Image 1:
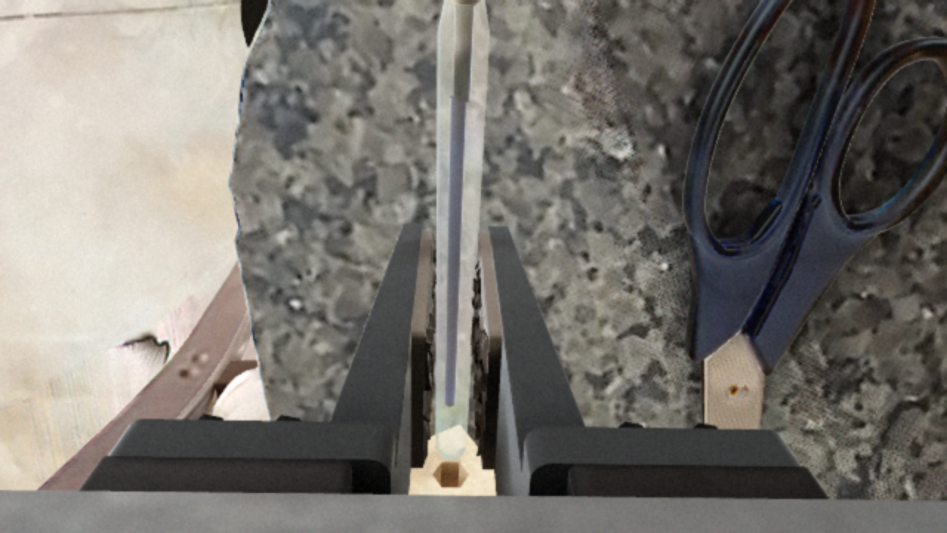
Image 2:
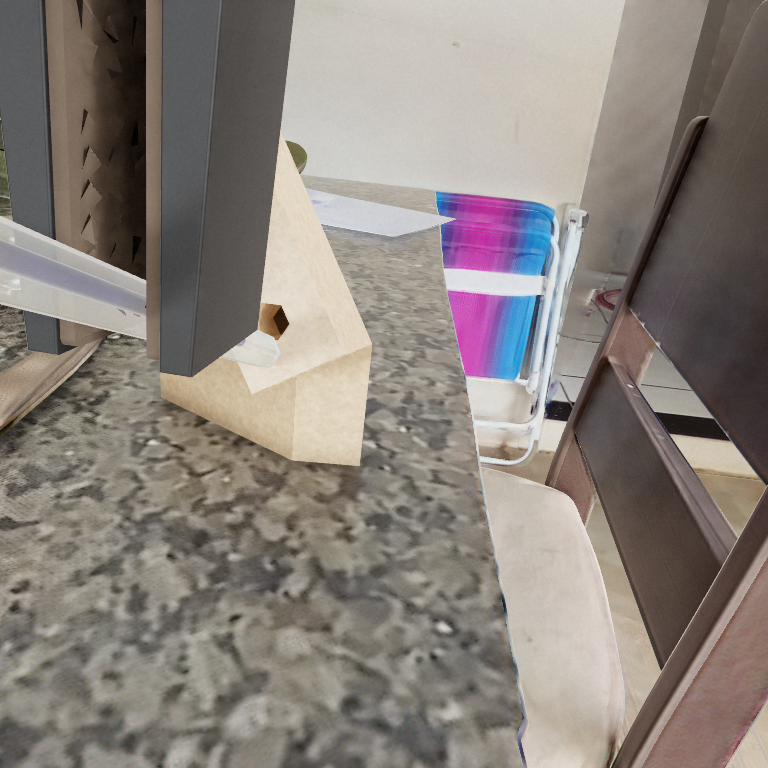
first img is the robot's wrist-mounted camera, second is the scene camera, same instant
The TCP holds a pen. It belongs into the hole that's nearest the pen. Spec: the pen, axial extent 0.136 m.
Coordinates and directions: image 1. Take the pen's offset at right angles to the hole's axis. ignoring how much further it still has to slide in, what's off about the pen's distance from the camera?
it's too far
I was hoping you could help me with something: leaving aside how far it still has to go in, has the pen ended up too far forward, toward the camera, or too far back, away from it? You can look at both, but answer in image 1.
back
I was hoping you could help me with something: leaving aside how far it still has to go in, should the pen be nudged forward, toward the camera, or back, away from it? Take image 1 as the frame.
forward
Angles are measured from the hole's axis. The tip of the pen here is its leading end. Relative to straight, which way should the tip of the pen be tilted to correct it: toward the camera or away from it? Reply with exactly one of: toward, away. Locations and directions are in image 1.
toward
